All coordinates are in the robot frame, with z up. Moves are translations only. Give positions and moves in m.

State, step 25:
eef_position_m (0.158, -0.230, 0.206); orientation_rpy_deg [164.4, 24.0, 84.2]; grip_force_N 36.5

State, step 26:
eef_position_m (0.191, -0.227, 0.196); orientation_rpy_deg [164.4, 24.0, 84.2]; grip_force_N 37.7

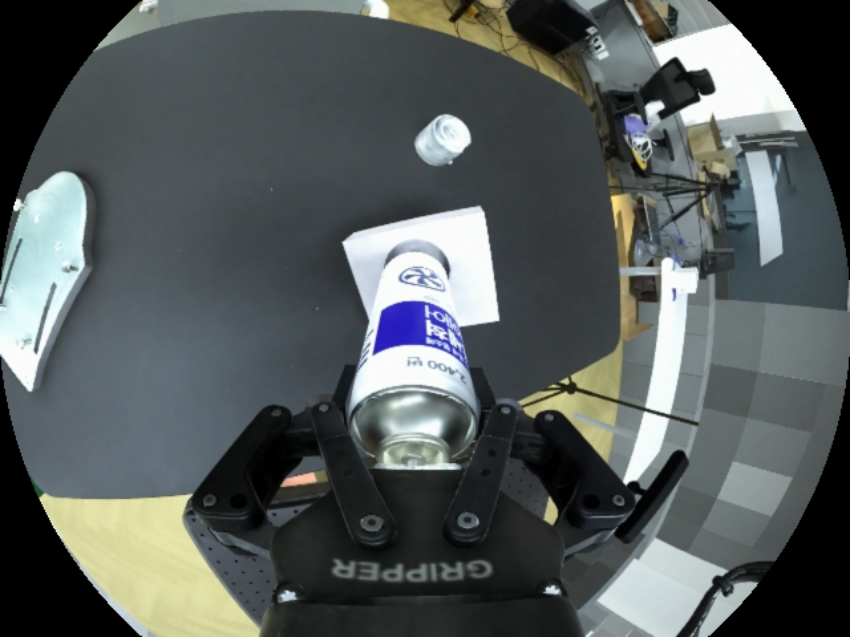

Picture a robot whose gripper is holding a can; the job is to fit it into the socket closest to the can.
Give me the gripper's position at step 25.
(0.158, -0.230, 0.206)

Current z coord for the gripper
0.196 m
